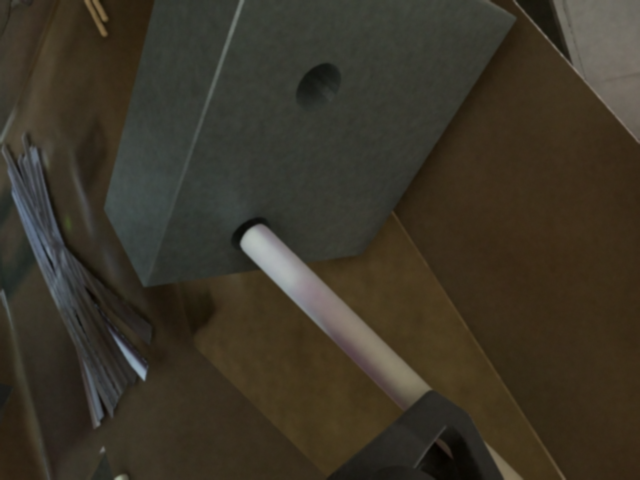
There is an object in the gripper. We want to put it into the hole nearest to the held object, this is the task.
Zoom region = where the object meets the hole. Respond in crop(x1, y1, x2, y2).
crop(190, 210, 360, 380)
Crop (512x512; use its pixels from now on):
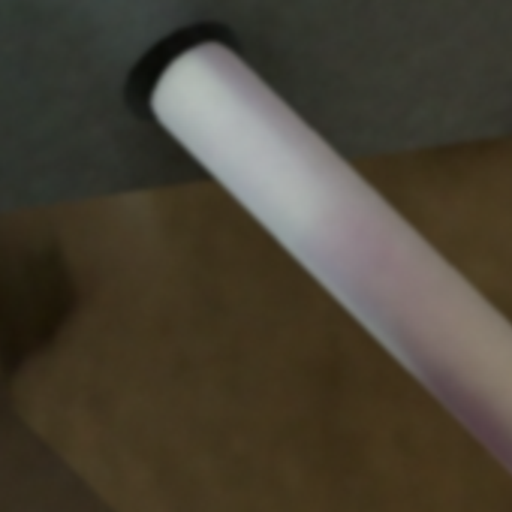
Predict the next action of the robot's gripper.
Swing the object's back end 9 degrees left and 10 degrees toward the camera, pivoting on its leading end. Shift the object 2 mm away from the camera. Then slide it straight in.
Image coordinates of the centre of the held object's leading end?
(183, 73)
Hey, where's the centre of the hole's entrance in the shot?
(183, 73)
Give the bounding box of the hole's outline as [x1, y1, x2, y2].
[123, 21, 241, 122]
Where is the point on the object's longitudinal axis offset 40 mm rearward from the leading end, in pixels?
(414, 302)
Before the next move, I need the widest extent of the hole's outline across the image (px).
134 px
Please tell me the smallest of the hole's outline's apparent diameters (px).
77 px
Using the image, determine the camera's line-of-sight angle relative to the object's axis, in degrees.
65 degrees
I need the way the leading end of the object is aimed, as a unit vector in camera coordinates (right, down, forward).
[-0.69, -0.64, 0.33]
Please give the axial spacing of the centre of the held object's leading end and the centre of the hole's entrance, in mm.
1 mm
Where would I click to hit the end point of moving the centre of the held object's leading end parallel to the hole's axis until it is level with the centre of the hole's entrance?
(177, 65)
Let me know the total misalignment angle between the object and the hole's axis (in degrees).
13 degrees
